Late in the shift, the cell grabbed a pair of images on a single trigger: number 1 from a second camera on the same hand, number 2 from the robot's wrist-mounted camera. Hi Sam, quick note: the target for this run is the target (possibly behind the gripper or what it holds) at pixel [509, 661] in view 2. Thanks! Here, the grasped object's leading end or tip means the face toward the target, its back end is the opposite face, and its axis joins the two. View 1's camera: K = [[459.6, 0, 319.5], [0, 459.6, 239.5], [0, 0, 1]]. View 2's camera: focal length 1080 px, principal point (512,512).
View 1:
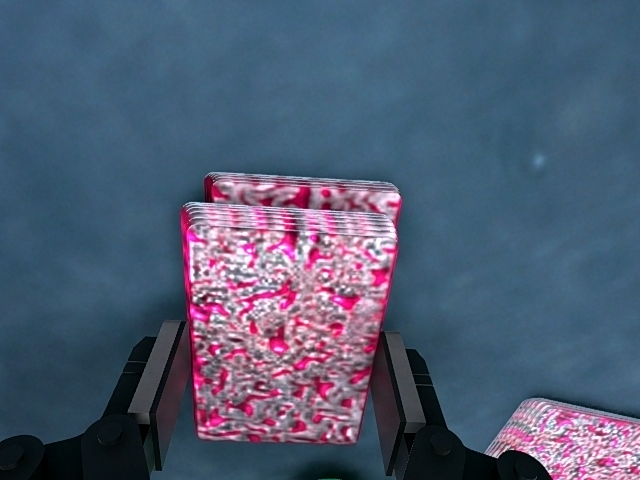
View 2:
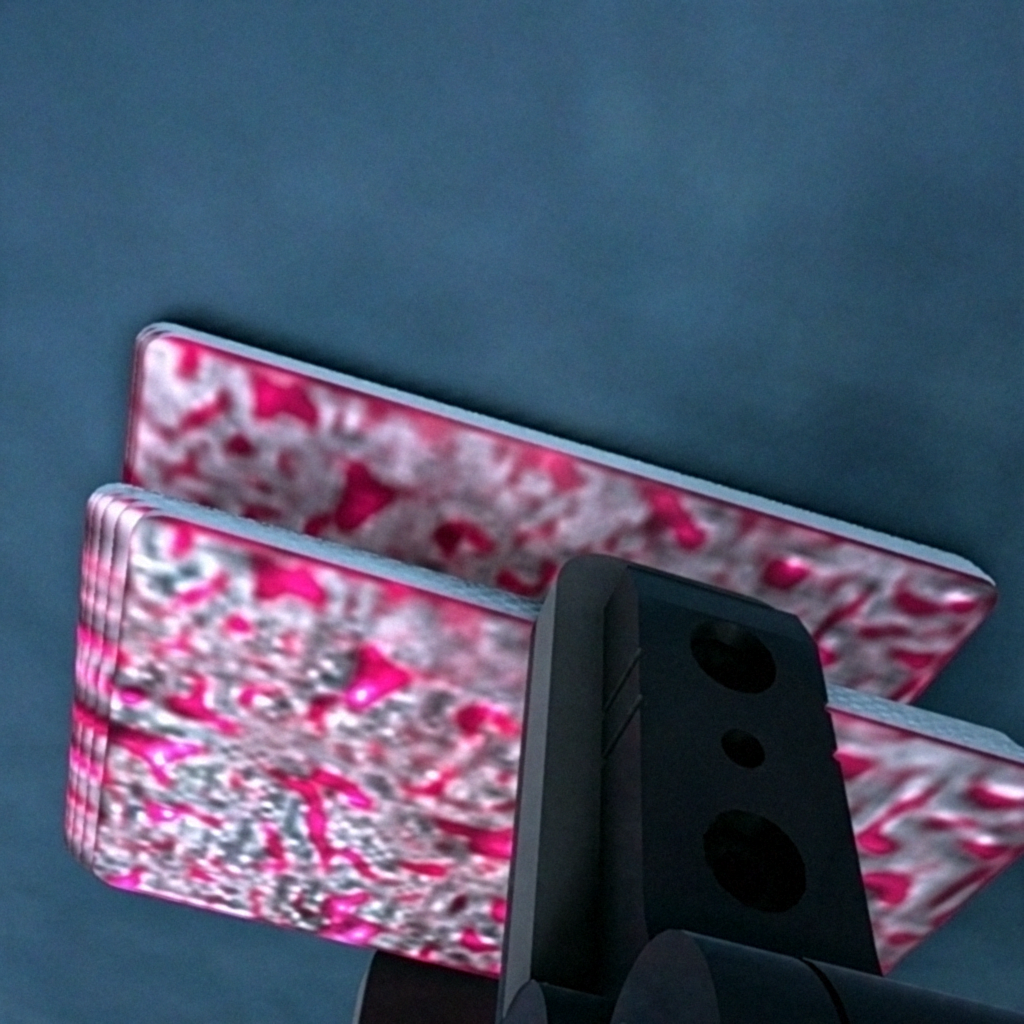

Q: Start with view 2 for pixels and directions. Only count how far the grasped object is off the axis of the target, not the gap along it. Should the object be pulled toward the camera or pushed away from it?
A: pulled
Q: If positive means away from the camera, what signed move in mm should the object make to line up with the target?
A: -5.4 mm
